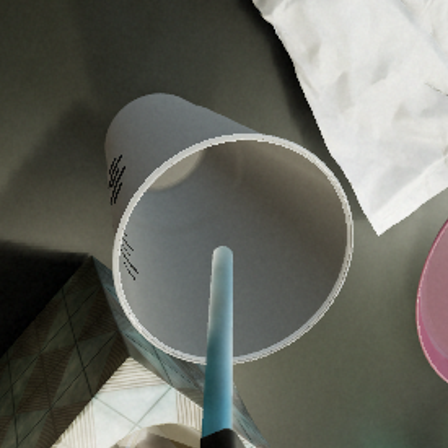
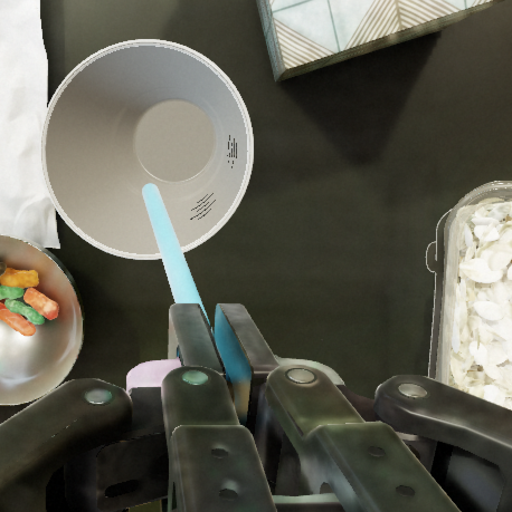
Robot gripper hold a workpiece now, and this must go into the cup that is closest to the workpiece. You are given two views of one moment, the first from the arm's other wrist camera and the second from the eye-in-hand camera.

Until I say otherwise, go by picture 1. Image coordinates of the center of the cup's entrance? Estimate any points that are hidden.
(238, 256)
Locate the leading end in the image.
(222, 254)
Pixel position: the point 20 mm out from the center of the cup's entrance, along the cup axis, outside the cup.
(253, 277)
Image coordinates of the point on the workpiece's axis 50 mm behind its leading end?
(220, 308)
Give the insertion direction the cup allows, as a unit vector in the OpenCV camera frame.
[-0.32, -0.53, 0.78]
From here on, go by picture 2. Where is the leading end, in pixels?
(149, 190)
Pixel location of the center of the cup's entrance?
(143, 154)
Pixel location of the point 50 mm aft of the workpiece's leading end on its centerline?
(163, 228)
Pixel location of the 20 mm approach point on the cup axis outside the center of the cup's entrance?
(137, 156)
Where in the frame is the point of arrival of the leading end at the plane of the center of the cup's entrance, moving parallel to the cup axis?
(155, 186)
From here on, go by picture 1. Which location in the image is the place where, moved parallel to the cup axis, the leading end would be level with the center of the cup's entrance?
(209, 234)
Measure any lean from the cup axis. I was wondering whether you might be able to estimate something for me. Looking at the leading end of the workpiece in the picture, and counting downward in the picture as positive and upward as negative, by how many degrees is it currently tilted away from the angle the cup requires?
+4.3°
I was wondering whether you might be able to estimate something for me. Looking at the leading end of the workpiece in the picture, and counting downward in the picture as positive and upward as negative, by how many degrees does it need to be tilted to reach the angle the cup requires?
-4.3°
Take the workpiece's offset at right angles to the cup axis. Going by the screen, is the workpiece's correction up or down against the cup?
The correction is down on the screen.
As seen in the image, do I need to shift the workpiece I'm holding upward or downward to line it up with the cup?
downward
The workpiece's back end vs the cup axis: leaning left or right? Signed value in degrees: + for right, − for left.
-15.6
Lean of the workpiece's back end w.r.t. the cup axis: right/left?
Left
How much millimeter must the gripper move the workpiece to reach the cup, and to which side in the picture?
11.1 mm to the right
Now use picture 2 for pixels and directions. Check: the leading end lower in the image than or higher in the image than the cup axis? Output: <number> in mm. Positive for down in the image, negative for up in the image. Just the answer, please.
+14.5
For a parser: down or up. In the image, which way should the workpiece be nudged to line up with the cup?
up
